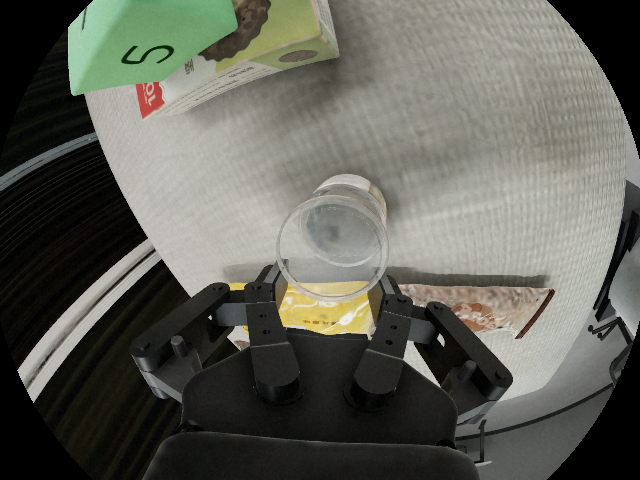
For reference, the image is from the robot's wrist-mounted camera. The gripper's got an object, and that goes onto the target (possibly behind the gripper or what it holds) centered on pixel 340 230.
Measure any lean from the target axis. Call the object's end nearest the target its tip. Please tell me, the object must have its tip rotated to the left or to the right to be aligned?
To the right.
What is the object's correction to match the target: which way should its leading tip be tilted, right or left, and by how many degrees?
Right, 8 degrees
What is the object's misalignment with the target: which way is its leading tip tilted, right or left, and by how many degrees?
Left, 8 degrees
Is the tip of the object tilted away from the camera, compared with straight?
Yes
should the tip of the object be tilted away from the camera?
no
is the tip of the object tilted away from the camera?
yes
